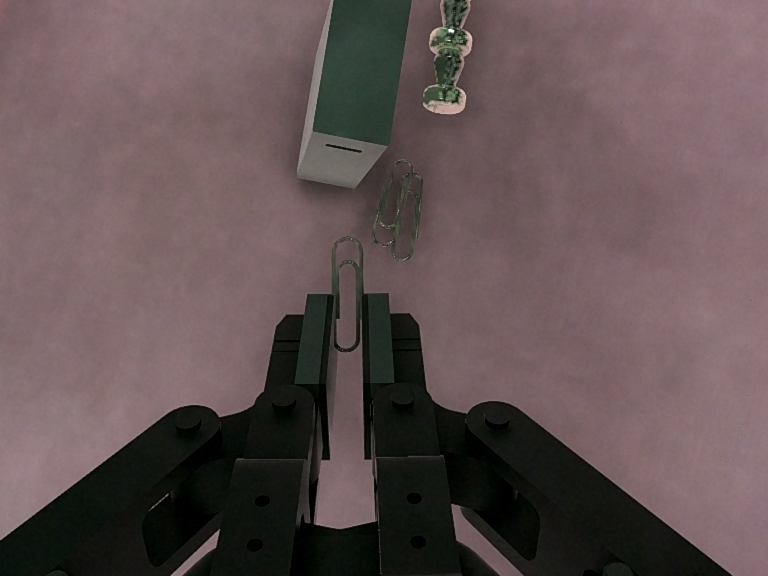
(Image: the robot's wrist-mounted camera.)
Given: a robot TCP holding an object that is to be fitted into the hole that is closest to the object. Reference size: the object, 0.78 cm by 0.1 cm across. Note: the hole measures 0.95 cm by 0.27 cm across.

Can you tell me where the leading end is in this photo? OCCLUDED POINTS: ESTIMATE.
(347, 236)
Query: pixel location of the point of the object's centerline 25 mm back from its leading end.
(347, 338)
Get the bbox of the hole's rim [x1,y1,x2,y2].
[325, 144, 362, 152]
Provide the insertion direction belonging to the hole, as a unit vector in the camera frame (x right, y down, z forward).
[0.15, -0.99, 0.08]
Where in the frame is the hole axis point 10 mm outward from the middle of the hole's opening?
(337, 187)
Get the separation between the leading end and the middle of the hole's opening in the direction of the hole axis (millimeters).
22.6 mm
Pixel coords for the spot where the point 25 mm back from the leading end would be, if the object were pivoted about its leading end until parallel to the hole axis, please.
(331, 337)
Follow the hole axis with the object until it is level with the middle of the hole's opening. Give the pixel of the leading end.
(361, 146)
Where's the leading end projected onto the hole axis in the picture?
(329, 236)
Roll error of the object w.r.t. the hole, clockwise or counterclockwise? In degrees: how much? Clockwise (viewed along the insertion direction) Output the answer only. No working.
Counterclockwise, 15 degrees
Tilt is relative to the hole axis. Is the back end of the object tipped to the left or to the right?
right
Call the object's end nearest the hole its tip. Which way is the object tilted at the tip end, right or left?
Left
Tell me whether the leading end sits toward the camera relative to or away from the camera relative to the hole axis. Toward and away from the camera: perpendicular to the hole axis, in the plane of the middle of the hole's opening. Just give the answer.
Toward
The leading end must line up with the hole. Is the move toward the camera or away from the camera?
Away
